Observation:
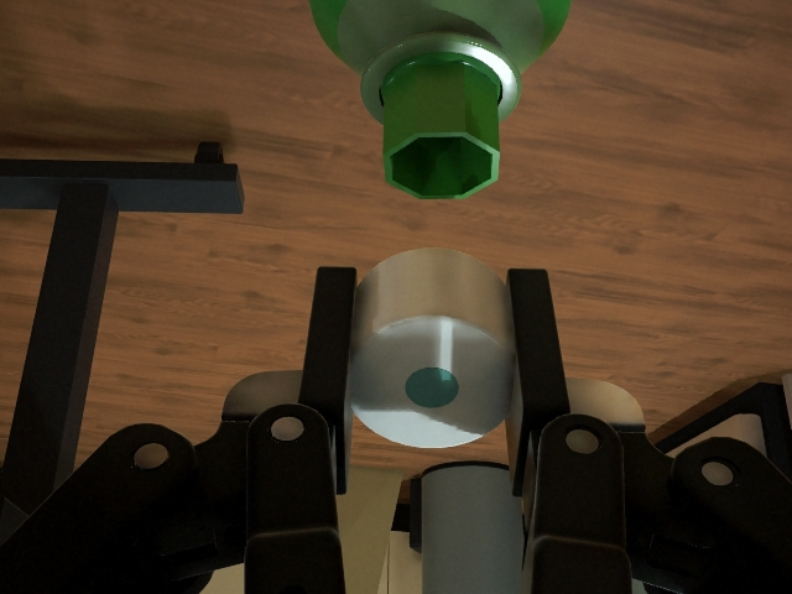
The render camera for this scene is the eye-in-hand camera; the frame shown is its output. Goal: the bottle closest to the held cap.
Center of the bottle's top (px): (441, 167)
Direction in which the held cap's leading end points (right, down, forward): [0.03, -0.59, 0.80]
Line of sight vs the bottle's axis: 55°
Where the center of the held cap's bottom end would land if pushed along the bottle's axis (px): (431, 168)

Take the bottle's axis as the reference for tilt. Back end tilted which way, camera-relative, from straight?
Toward the camera.

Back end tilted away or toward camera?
toward

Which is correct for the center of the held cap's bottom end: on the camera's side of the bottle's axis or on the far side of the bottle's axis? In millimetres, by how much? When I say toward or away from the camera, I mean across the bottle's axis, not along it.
0.3 mm to the far side

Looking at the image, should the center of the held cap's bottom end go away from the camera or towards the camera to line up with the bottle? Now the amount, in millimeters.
0.3 mm towards

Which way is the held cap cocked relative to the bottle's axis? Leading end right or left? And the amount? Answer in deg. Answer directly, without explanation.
0°
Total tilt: 26°
